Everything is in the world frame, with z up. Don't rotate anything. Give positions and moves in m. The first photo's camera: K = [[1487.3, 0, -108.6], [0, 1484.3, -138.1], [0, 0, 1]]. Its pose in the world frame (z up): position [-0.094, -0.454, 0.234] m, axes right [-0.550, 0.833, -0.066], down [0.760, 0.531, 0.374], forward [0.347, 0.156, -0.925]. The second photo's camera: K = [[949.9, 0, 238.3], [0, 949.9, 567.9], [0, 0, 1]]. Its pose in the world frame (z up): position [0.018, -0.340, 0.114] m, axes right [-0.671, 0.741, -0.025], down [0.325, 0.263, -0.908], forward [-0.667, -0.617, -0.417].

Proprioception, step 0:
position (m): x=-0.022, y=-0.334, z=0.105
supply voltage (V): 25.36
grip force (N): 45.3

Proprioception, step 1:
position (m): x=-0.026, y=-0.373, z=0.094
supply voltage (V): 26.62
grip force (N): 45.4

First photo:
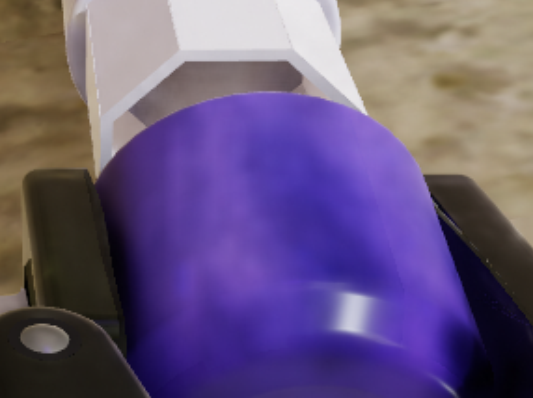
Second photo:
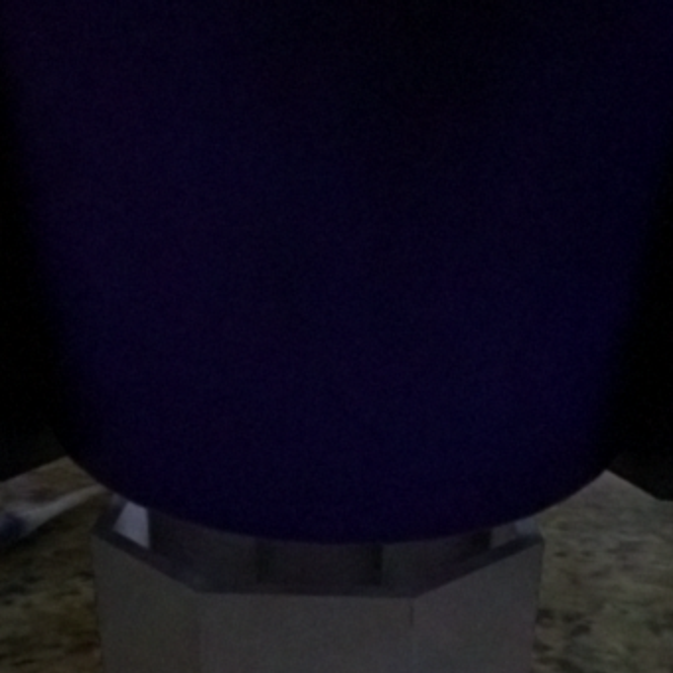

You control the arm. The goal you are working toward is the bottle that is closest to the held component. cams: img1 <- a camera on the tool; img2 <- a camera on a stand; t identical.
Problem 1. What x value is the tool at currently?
-0.026 m
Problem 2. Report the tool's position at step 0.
x=-0.022, y=-0.334, z=0.105
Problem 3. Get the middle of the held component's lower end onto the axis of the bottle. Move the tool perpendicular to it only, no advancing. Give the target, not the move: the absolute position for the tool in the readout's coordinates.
x=-0.027, y=-0.375, z=0.094
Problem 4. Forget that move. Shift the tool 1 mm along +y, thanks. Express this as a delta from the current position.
x=0.000, y=0.001, z=0.000
